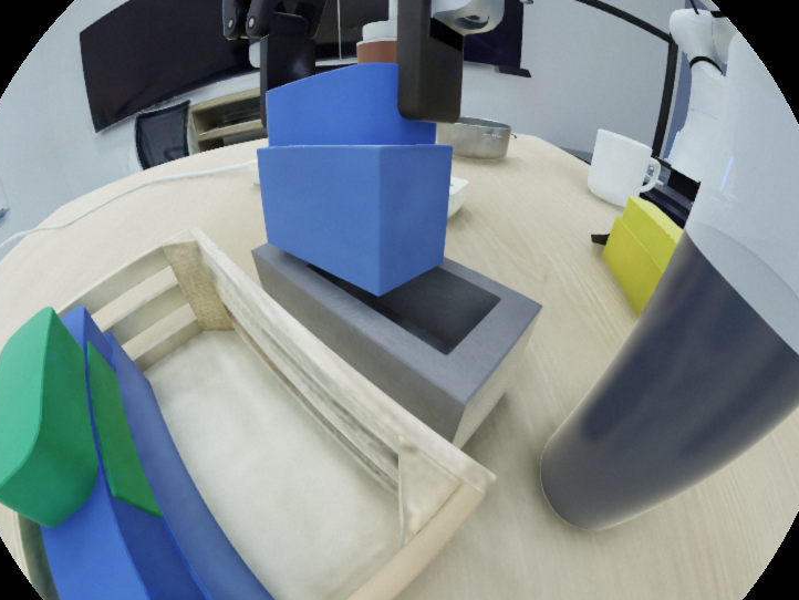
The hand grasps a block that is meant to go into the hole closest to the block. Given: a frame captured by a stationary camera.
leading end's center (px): [345, 249]
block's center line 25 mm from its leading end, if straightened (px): [338, 182]
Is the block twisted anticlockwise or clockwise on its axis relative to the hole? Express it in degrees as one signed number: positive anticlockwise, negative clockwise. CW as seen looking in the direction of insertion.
1
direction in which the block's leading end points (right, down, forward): [-0.02, 0.82, 0.57]
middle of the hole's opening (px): [397, 279]
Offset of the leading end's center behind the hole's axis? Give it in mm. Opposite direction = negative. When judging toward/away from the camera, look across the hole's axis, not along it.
12.0
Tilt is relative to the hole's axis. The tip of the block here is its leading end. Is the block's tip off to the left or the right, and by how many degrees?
The left, 2°
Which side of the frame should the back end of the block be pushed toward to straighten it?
Left
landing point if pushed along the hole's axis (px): [347, 263]
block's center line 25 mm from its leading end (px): [342, 179]
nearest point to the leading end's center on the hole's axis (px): [397, 264]
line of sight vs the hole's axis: 54 degrees
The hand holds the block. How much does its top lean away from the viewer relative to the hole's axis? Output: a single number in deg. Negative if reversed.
8
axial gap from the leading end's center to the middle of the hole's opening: 6.1 mm
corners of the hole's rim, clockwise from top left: [305, 265], [367, 233], [502, 298], [446, 356]
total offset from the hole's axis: 21.0 mm
